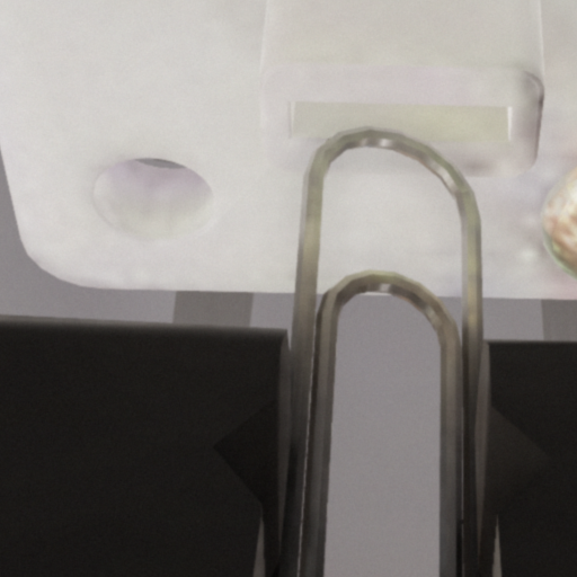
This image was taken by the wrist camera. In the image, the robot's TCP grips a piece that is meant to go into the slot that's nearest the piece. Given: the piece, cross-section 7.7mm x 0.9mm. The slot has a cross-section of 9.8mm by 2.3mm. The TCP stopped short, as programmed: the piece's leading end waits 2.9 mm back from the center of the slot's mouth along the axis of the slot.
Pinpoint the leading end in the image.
[395, 132]
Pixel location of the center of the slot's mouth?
[400, 124]
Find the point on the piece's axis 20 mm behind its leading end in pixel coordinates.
[383, 557]
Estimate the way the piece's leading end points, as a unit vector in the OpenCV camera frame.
[0.01, -0.74, 0.67]
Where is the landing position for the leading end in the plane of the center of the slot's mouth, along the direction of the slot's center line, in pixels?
[397, 84]
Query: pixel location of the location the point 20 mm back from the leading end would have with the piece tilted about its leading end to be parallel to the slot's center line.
[384, 555]
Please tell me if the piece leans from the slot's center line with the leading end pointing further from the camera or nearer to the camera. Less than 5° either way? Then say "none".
none
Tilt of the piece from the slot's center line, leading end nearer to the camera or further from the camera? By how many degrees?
0°
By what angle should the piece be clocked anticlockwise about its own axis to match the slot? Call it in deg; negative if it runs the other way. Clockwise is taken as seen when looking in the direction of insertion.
21
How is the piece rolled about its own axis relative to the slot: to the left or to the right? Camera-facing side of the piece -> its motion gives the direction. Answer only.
right
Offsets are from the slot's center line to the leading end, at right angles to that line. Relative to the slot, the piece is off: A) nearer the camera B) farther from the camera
A
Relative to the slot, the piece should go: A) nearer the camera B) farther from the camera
B
